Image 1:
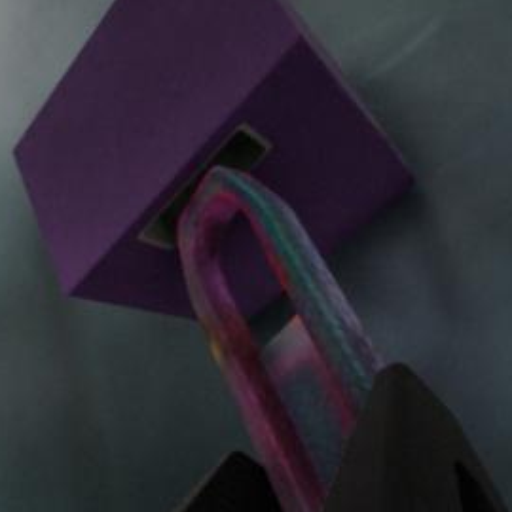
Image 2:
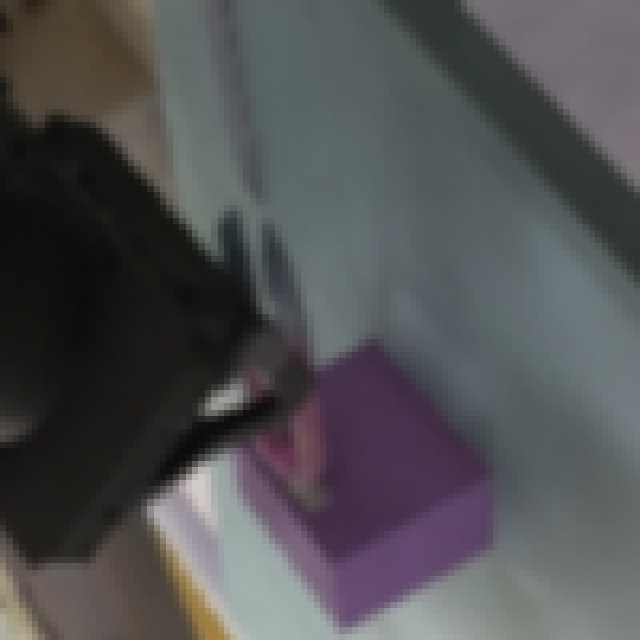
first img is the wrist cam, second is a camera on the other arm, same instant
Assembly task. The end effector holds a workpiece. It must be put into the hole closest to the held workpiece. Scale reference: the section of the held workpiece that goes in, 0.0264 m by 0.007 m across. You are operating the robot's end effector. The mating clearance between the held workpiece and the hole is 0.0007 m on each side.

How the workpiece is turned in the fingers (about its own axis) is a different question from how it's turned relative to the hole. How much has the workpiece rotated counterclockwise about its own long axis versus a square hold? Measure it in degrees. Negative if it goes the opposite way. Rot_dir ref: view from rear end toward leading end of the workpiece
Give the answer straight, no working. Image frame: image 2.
11
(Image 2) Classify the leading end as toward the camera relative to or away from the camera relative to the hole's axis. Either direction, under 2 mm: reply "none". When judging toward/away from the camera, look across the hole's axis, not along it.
none
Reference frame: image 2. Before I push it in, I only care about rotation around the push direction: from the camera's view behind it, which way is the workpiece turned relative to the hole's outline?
Counterclockwise
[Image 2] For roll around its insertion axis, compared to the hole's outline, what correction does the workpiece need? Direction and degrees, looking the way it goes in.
Clockwise 14°
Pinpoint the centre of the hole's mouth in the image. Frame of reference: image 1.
x=203, y=193
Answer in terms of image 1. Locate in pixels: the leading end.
x=207, y=198
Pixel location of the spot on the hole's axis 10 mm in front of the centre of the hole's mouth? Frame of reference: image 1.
x=223, y=233
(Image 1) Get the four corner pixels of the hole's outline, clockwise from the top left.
x=239, y=128, x=268, y=150, x=173, y=246, x=140, y=234
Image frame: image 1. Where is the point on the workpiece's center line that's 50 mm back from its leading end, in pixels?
x=327, y=431
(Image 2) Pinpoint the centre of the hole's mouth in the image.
x=292, y=473
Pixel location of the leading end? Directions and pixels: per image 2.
x=292, y=470
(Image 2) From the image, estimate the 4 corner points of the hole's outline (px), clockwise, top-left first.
x=257, y=450, x=280, y=437, x=327, y=497, x=303, y=510
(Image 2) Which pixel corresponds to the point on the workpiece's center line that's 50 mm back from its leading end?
x=272, y=365
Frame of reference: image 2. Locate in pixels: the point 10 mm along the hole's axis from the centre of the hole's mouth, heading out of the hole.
x=288, y=454
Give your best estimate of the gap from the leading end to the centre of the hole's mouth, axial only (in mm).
1 mm
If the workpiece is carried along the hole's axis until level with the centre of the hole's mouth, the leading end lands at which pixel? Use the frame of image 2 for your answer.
x=292, y=472
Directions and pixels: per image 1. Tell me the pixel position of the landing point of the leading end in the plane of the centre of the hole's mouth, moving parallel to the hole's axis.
x=205, y=193
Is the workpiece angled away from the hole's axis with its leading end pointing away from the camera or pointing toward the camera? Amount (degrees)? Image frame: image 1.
0°
